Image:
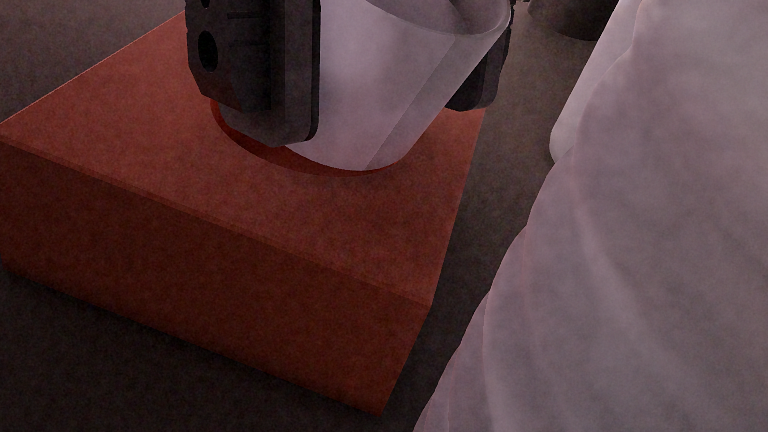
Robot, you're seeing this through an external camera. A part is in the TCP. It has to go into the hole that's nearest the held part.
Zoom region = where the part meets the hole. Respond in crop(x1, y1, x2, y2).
crop(40, 0, 470, 430)
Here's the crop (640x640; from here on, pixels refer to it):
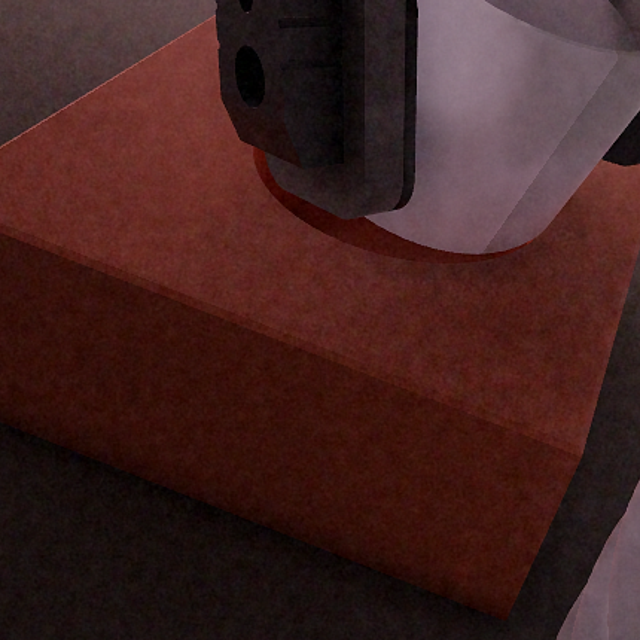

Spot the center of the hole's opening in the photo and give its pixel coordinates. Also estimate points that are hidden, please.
(407, 170)

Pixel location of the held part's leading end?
(432, 150)

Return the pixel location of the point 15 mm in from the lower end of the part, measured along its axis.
(472, 67)

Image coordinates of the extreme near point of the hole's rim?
(385, 255)

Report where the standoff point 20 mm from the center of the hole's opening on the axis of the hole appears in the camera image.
(436, 44)

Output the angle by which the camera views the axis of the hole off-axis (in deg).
59°

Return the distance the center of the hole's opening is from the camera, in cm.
14.2 cm

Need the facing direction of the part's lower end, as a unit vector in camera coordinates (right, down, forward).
[-0.41, 0.60, 0.69]

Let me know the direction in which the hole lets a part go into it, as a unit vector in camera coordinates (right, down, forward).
[-0.26, 0.75, 0.61]

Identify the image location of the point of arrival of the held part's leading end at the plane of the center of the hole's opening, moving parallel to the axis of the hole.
(424, 183)

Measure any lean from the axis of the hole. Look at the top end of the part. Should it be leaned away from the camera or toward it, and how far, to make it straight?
Away from the camera, 9 degrees

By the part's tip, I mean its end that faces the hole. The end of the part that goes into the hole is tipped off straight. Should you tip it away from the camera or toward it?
toward

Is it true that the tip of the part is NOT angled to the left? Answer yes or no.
no

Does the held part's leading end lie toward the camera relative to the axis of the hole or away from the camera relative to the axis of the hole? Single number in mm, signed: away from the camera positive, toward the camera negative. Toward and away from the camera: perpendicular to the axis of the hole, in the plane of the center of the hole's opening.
-2.4

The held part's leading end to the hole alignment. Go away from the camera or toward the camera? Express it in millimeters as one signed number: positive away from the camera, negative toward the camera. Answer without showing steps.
2.4

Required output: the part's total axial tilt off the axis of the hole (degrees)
13°
